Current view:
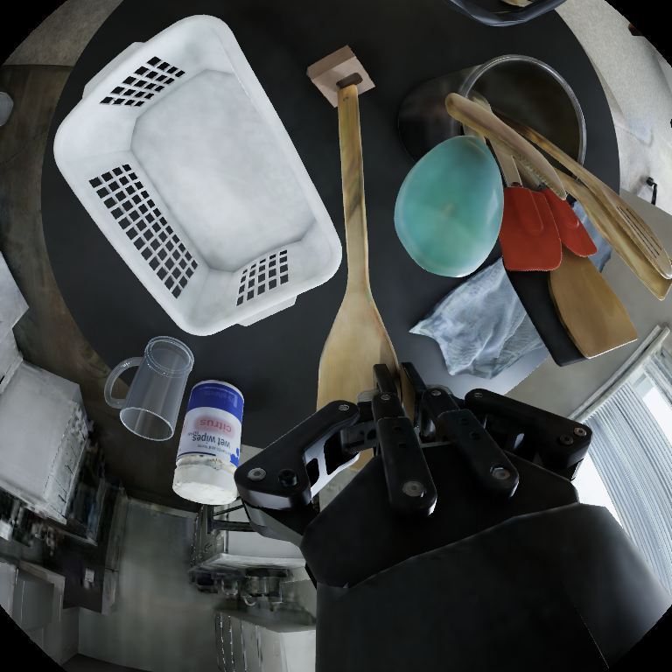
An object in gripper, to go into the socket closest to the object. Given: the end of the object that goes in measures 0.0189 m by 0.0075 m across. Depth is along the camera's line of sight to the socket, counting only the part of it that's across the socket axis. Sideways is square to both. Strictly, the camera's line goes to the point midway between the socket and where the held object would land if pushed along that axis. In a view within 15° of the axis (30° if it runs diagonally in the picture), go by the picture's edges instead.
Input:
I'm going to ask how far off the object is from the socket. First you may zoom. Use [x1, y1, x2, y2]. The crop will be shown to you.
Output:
[290, 30, 390, 130]
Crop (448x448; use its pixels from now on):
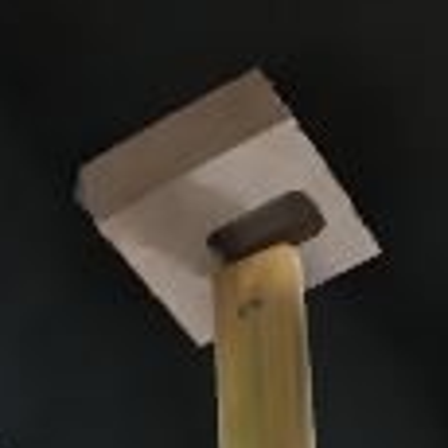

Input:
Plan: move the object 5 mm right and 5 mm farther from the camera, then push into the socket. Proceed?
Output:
Not yet. That move goes the wrong way. Swing the object's back end 11.5° right and 7.5° closer to the camera, pivoting on its leading end. Shift the object 5 mm right and 5 mm closer to the camera. Then push it straight in.
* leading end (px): (255, 263)
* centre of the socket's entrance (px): (266, 232)
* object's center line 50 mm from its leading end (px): (264, 414)
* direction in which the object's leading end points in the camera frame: [-0.01, -1.00, 0.09]
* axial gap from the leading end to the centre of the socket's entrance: 2 mm
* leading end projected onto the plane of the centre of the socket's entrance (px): (253, 260)
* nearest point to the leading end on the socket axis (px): (268, 236)
